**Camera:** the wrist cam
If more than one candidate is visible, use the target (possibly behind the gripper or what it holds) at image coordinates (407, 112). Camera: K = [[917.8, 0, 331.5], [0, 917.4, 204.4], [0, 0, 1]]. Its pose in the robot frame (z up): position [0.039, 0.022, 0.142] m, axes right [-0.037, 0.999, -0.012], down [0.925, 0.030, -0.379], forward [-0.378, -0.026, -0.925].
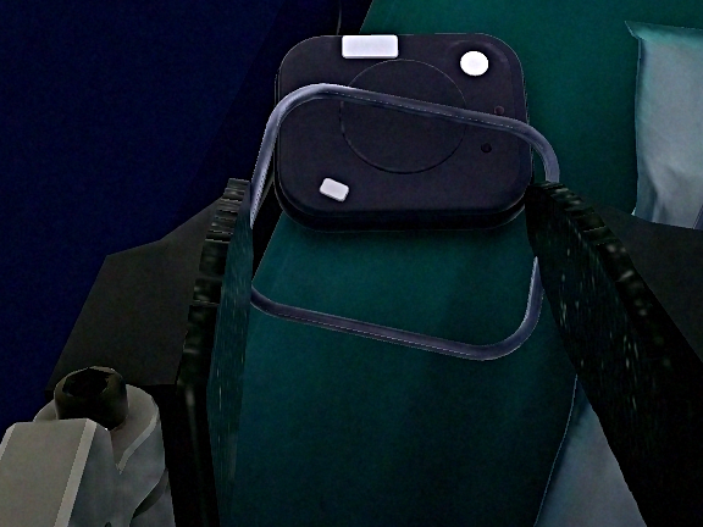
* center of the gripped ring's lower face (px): (397, 217)
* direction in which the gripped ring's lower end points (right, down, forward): [0.01, 0.36, 0.93]
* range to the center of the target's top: 14.9 cm
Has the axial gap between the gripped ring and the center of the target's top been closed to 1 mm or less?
no
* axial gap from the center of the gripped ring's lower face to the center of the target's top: 8.3 mm
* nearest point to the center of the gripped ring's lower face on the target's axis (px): (411, 87)
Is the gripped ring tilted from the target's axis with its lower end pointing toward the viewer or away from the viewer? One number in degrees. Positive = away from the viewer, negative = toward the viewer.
1
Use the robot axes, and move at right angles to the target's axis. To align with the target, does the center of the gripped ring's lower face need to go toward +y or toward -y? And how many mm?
+y, 1.8 mm
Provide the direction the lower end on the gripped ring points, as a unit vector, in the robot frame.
[-0.02, 0.00, -1.00]
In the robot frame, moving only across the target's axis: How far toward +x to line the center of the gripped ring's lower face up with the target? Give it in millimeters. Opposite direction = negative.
-21.4
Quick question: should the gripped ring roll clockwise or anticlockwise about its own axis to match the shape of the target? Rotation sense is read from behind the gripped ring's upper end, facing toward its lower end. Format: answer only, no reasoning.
anticlockwise
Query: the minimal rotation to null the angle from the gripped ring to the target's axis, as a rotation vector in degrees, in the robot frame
[0, -1, 0]
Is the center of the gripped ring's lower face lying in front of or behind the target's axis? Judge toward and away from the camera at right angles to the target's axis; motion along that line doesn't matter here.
in front
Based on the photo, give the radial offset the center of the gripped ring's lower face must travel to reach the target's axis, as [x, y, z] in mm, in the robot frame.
[-21.4, 1.8, 0.0]
